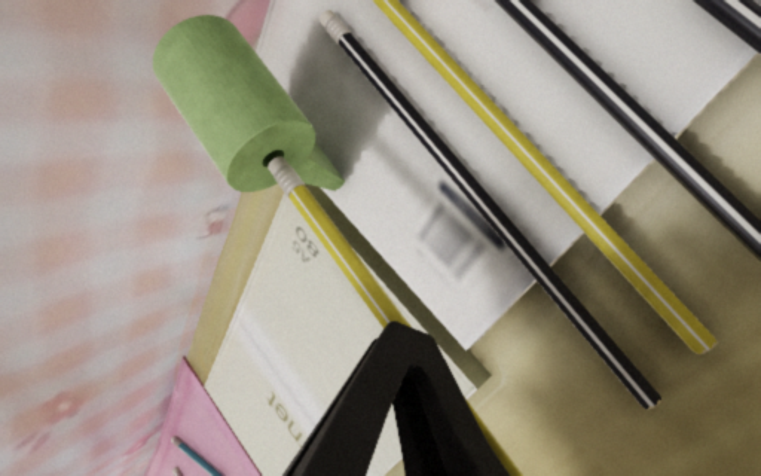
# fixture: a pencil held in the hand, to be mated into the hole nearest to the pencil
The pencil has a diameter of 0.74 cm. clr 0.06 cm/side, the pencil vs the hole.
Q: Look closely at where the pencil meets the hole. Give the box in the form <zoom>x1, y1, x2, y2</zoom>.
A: <zoom>220, 140, 370, 290</zoom>
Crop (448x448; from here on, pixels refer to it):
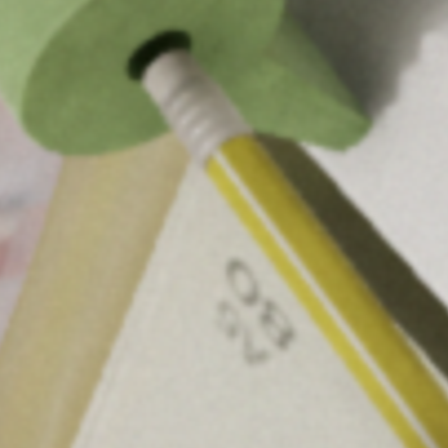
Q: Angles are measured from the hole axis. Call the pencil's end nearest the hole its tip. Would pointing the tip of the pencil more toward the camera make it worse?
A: No
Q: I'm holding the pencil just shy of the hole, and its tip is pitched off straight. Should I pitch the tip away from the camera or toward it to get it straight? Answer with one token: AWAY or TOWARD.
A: TOWARD
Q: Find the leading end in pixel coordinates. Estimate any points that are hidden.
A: (166,67)
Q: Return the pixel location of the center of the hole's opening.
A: (159,56)
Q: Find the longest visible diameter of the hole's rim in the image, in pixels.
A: 74
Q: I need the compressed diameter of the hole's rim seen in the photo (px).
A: 39
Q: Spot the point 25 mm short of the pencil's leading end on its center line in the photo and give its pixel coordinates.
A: (277,217)
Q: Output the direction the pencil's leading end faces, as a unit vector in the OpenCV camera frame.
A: [-0.58, -0.73, 0.36]
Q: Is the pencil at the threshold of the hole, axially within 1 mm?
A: Yes
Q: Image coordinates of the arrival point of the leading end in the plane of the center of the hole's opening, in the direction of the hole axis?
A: (164,65)
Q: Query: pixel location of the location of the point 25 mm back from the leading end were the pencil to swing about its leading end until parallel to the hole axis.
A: (281,227)
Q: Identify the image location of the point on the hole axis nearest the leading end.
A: (160,57)
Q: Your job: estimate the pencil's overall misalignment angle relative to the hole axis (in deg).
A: 6
